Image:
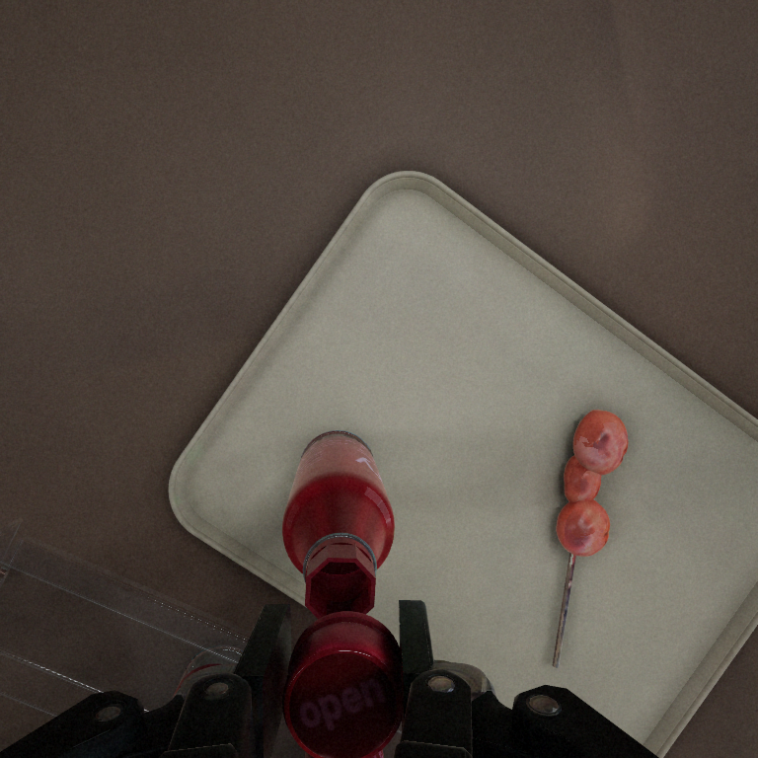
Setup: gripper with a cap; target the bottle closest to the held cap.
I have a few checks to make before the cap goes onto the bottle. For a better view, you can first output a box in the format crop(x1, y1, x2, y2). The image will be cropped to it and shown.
crop(200, 480, 460, 740)
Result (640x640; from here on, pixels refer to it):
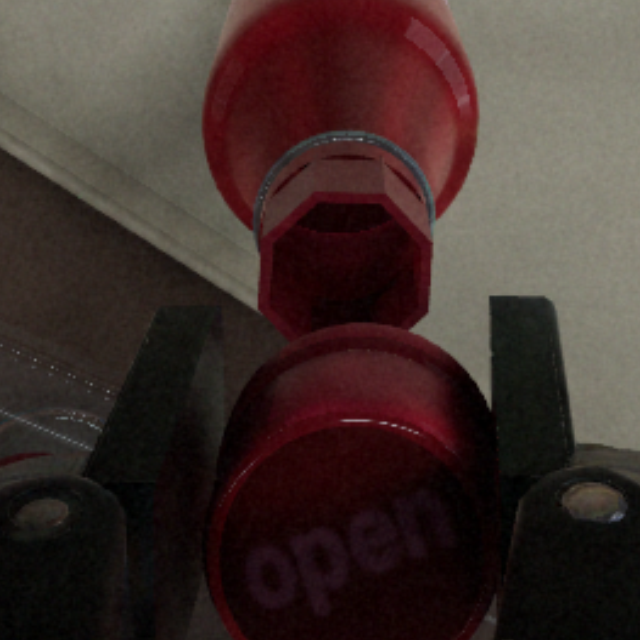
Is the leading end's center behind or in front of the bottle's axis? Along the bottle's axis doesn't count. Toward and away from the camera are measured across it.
Behind
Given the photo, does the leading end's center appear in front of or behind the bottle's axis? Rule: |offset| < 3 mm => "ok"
Behind
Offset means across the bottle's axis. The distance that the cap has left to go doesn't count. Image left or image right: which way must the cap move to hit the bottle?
Image left
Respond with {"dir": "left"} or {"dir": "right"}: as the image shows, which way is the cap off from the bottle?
{"dir": "right"}
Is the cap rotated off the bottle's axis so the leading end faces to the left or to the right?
Right
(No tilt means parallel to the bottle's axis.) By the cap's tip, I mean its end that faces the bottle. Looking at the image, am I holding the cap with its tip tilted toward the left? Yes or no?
No
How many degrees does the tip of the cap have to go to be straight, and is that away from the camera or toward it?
3.9°, toward the camera
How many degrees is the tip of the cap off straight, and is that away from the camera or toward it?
3.9°, away from the camera
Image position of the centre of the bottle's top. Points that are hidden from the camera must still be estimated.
[345, 276]
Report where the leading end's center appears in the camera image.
[361, 462]
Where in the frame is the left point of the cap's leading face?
[221, 467]
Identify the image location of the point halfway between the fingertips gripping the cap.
[366, 401]
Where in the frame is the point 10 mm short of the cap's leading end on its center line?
[355, 513]
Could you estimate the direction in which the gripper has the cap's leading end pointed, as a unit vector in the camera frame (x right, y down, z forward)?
[-0.01, 0.01, 1.00]
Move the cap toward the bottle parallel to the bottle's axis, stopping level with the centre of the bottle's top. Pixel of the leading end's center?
[354, 303]
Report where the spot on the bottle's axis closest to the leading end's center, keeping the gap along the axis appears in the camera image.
[349, 428]
